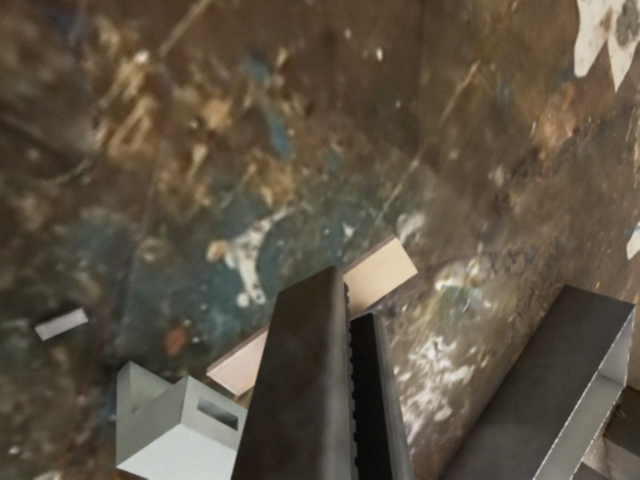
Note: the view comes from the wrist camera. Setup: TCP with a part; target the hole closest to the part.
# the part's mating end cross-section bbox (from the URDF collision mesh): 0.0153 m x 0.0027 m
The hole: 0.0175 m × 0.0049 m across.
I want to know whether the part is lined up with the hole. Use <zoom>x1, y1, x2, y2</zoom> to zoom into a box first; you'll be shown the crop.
<zoom>150, 320, 280, 450</zoom>
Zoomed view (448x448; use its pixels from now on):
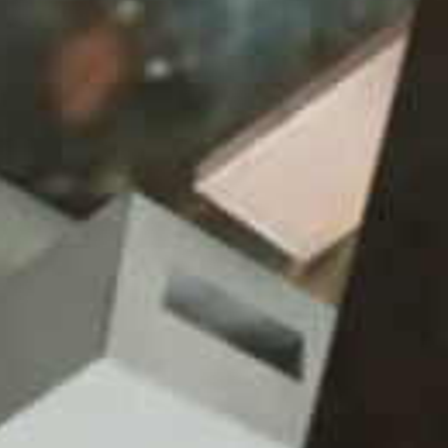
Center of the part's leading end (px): (250, 216)
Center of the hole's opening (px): (236, 322)
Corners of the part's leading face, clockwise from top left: (194, 167), (303, 240), (303, 263), (191, 189)
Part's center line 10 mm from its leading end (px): (329, 160)
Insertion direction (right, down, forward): [-0.80, 0.59, 0.16]
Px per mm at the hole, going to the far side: 7.3
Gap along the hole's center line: 4 mm
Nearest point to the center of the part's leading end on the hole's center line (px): (266, 302)
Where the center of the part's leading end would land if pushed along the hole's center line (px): (222, 235)
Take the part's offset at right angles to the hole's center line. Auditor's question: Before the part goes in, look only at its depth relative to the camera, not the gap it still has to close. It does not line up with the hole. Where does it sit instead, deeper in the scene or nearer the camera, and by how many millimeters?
Deeper in the scene, 4 mm
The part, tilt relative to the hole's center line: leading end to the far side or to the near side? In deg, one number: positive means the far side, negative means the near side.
-1
